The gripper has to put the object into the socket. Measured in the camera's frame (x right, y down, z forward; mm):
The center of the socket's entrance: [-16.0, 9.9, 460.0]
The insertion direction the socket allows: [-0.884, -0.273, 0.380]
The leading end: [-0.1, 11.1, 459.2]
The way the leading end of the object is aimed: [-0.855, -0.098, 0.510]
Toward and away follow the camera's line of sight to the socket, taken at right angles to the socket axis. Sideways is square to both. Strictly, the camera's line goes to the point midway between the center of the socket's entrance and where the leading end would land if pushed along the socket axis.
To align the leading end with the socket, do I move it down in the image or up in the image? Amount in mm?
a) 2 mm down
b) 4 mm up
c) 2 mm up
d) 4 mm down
d
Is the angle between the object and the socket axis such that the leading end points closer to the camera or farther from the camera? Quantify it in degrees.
Farther, 9°
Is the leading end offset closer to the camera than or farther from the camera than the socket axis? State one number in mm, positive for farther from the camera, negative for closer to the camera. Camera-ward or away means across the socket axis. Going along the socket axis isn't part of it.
5
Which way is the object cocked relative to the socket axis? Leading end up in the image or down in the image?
Down
